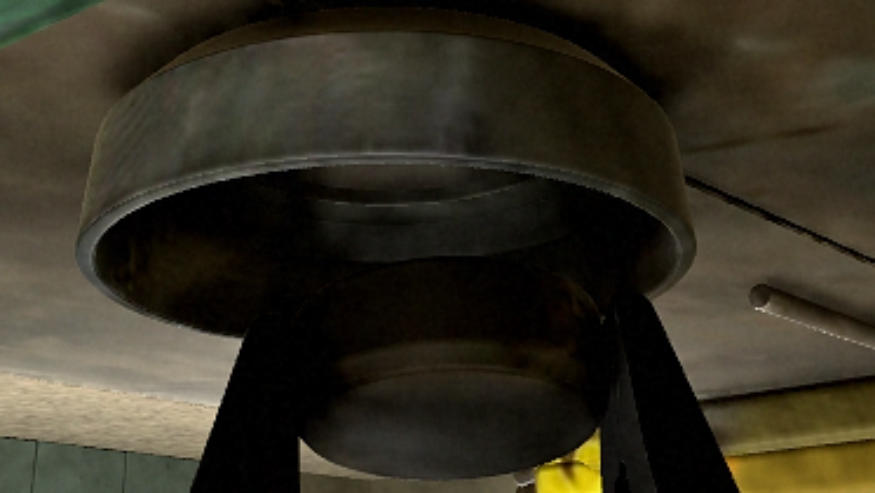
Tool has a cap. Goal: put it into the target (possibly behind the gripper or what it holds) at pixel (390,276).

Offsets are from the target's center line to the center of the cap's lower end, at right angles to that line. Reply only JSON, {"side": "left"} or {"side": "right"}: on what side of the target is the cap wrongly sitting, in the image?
{"side": "right"}
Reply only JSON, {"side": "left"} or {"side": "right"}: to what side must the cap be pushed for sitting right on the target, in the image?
{"side": "left"}
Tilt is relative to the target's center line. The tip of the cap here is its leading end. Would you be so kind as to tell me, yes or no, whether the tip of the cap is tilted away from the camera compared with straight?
Yes
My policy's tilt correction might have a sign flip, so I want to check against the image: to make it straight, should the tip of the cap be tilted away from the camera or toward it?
The tip should be tilted toward the camera.
